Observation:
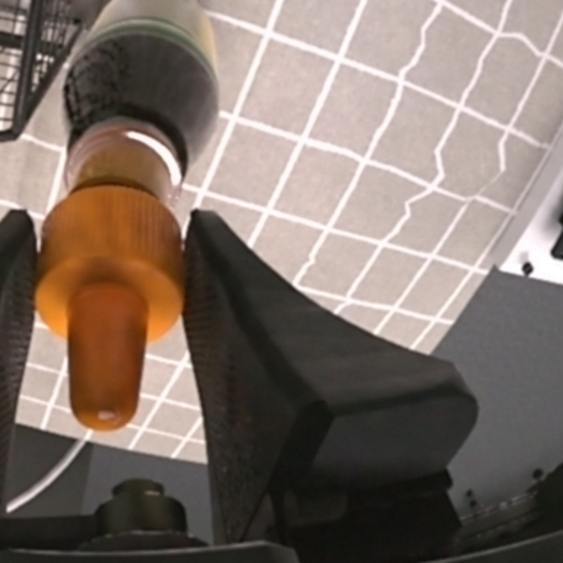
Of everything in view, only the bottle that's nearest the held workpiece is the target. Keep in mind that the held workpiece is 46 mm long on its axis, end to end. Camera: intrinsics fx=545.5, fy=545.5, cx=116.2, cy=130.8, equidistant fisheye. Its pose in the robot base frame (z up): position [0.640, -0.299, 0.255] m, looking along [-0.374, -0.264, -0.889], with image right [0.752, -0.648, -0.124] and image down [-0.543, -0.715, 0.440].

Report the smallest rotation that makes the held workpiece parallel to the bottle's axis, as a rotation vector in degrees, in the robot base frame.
[-7, -1, 0]

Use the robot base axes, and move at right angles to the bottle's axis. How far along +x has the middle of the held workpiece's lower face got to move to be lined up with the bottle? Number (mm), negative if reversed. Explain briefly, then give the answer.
Move right ≈ -0.5 mm, along [0.63, -0.78, 0.00]
Move farther from the camera ≈ 0.2 mm, along [-0.78, -0.63, 0.00]
x: -0.5 × 0.63 + 0.2 × -0.78 = -0.5 mm
=> -0.5

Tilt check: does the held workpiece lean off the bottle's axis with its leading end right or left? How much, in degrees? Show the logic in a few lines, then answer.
Leading end at (111, 242)
30 mm back along its center line: (105, 350)
If it were straight, that would be at (89, 342)
The difference has a component of 17.5 px right
At about 5.54 px/mm, that's 17.5 / 5.54 = 3.2 mm
Its rear end leans asin(3.2 / 30) = 6° that way, so its leading end points left
=> 6° left

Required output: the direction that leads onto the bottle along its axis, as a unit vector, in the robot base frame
[0.00, 0.00, -1.00]

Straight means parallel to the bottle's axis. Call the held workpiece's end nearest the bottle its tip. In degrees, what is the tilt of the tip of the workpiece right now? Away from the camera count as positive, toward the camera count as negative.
-3°

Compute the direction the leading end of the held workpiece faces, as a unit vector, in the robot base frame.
[-0.03, 0.12, -0.99]
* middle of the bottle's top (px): (113, 221)
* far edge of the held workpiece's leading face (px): (100, 289)
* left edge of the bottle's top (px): (61, 209)
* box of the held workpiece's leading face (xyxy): [40, 184, 182, 290]
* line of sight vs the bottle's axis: 36°
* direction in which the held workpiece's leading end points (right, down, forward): [0.03, -0.51, 0.86]
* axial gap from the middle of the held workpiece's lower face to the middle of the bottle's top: 8.2 mm
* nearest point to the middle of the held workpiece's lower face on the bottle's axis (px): (108, 242)
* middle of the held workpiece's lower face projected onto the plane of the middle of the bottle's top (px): (115, 220)
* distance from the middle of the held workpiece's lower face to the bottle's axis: 0.6 mm
